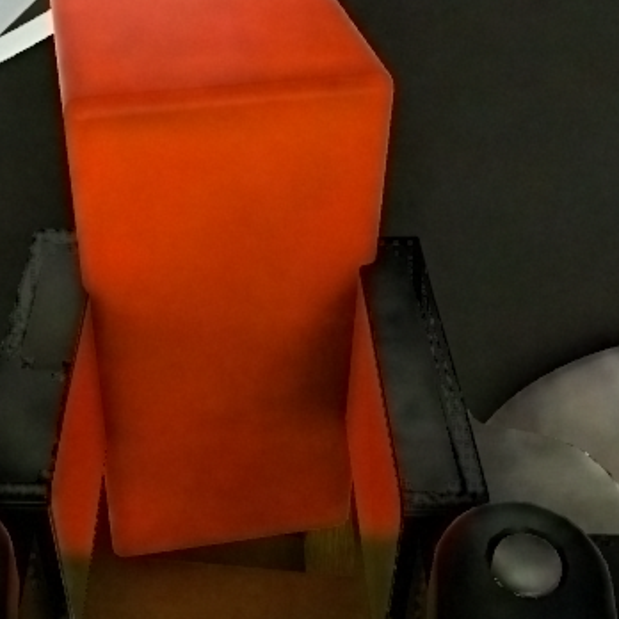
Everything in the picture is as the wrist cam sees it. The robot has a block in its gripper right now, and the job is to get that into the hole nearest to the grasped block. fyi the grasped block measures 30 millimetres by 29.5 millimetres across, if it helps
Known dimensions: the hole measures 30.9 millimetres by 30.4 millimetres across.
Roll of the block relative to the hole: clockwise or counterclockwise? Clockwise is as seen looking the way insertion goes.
Counterclockwise
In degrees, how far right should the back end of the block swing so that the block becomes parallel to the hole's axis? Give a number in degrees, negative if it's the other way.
8
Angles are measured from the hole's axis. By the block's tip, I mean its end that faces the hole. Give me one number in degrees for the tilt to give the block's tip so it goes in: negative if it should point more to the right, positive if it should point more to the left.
+8°
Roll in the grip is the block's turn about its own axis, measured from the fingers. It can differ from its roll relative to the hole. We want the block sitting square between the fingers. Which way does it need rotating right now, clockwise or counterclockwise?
It needs rotating clockwise, by 11°.
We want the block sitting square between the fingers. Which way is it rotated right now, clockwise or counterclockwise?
Right now it's rotated counterclockwise, by 11°.
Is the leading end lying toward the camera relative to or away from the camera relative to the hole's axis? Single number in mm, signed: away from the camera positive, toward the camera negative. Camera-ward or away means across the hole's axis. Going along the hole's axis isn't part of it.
-0.6
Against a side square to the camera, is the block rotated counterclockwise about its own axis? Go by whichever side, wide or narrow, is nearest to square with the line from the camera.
Yes
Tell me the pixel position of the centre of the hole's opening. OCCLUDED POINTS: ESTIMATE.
(238, 472)
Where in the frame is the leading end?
(213, 458)
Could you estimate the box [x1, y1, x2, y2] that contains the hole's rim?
[116, 383, 357, 577]
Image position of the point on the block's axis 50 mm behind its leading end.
(208, 125)
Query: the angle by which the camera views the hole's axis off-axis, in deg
42 degrees
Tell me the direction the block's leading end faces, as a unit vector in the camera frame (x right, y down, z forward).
[0.01, 0.79, 0.61]
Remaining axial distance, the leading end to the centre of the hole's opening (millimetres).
2.5 mm
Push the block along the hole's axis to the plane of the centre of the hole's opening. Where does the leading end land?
(211, 471)
